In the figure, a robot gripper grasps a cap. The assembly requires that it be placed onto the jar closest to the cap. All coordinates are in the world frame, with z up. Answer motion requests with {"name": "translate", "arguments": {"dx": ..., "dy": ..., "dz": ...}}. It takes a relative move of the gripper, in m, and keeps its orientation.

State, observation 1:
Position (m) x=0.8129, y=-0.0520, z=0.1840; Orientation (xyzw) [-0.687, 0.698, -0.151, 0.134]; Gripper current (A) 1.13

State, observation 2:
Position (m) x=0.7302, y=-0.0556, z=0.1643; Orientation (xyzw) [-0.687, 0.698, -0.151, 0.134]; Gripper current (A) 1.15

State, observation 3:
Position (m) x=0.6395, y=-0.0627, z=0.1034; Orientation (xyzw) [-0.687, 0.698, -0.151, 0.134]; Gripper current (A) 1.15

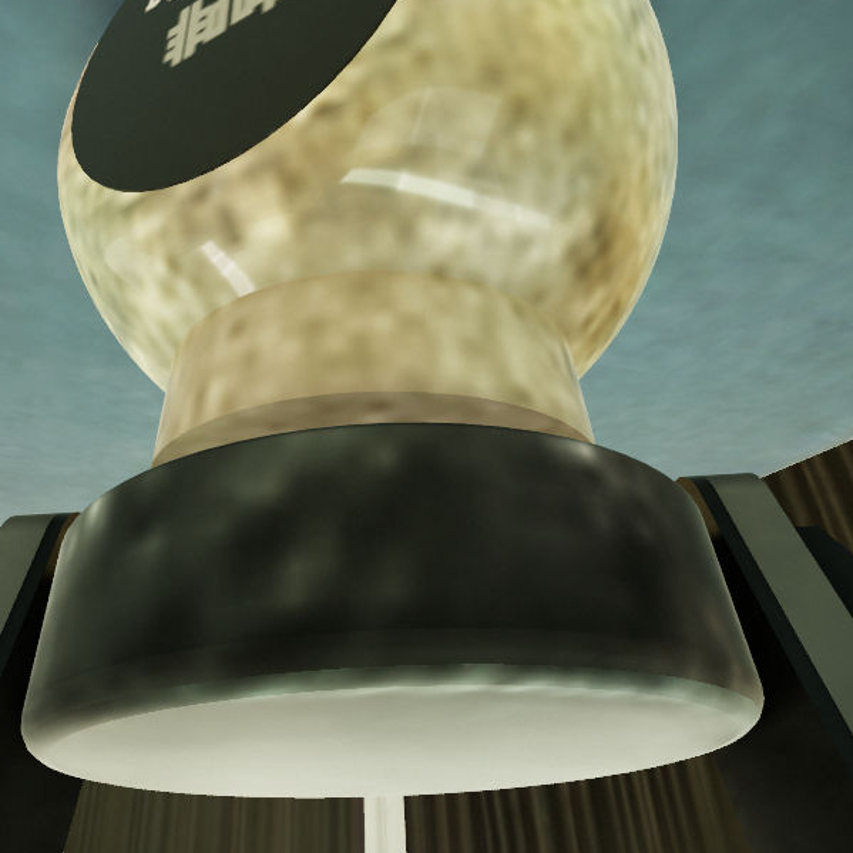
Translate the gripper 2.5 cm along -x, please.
{"name": "translate", "arguments": {"dx": -0.0250, "dy": 0.0000, "dz": 0.0000}}
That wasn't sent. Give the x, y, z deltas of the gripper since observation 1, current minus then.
x=-0.1734, y=-0.0107, z=-0.0806
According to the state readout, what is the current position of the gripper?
x=0.6395, y=-0.0627, z=0.1034
